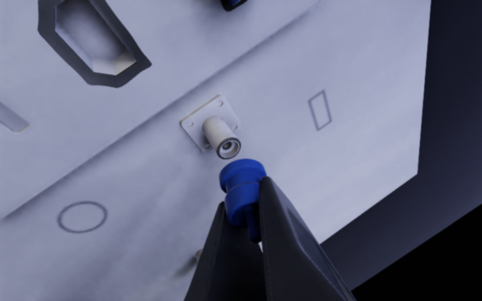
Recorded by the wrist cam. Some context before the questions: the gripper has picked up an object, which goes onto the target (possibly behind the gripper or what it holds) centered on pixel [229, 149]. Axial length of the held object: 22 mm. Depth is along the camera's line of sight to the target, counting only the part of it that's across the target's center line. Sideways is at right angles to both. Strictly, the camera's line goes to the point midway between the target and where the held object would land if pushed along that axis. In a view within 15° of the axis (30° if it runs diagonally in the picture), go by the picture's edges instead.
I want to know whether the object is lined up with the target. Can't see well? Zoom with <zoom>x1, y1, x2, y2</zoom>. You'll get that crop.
<zoom>180, 100, 340, 260</zoom>
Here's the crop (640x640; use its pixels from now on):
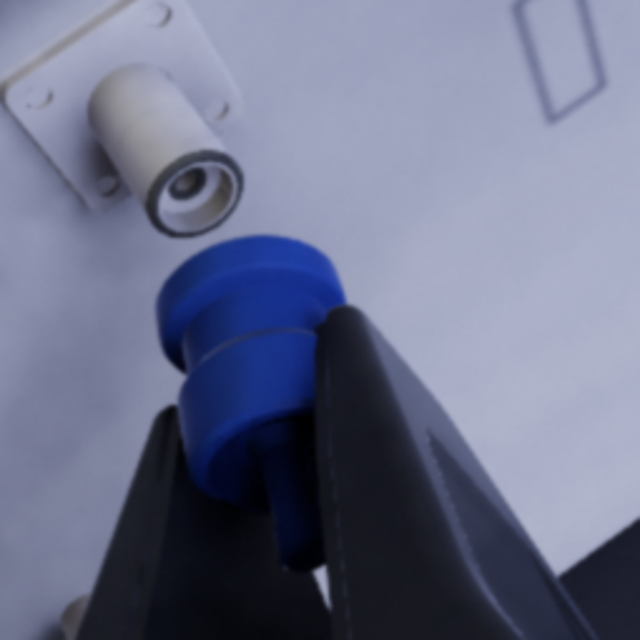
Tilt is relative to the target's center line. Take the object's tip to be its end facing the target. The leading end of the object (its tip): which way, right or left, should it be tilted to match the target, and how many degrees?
Left, 16.1°
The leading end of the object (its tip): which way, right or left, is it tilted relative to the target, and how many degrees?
Right, 16.1°
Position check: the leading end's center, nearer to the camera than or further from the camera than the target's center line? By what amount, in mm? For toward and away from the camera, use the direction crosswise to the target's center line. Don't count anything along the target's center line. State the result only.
further, 1.8 mm
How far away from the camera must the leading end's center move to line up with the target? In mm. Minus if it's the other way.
-1.8
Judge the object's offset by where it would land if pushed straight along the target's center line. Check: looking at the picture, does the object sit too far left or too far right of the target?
Too far left
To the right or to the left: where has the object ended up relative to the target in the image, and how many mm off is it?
To the left, 1.3 mm
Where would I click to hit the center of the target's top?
[197, 198]
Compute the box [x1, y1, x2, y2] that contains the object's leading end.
[154, 230, 338, 356]
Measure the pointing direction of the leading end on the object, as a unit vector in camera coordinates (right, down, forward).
[-0.17, -0.68, 0.71]
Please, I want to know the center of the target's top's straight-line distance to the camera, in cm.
9.2 cm
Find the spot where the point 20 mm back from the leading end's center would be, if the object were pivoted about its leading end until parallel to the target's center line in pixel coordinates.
[384, 495]
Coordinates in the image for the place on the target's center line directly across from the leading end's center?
[252, 274]
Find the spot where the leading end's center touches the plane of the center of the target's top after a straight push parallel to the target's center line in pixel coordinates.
[194, 220]
